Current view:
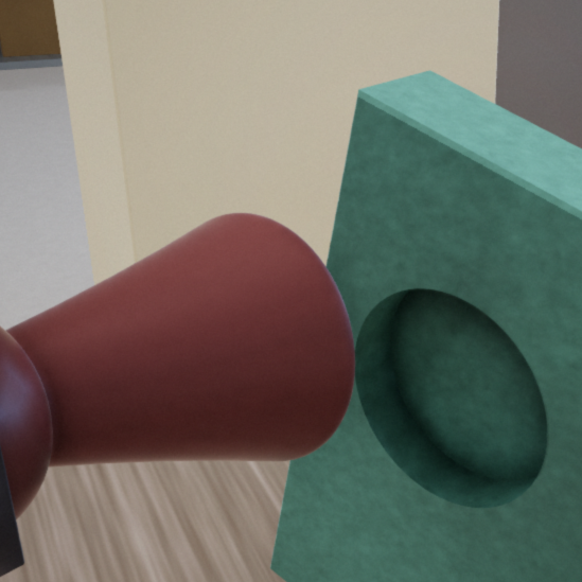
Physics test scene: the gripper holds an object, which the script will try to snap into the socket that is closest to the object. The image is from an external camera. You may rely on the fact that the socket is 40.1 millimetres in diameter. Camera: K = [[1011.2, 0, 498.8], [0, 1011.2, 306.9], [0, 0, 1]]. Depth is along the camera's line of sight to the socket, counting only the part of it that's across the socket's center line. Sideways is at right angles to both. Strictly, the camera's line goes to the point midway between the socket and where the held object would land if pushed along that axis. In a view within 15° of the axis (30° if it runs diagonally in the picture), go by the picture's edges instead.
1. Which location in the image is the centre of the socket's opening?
(445, 401)
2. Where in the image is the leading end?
(267, 335)
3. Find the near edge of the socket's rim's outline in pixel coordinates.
(526, 360)
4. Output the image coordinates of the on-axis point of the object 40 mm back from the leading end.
(26, 410)
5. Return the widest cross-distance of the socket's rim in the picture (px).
239 px
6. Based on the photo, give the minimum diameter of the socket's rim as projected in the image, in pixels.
167 px
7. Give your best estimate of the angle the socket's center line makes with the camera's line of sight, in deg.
46 degrees
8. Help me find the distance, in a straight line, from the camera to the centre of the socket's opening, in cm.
17.1 cm
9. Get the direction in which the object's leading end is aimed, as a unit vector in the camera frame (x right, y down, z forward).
[0.55, -0.21, 0.81]
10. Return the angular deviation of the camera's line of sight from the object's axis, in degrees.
49 degrees
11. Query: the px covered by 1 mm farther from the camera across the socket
4.2
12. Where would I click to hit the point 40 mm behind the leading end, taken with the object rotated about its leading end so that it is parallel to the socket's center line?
(33, 451)
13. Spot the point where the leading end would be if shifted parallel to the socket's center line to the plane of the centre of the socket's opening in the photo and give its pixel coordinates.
(358, 290)
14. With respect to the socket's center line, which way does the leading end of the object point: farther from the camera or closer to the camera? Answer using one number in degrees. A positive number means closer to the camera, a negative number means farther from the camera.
-5
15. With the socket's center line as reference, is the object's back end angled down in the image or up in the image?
Up
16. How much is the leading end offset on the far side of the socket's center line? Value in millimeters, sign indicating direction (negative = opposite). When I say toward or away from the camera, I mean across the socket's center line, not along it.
4.5
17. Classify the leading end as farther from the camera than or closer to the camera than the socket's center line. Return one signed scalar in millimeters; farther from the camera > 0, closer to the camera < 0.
4.5
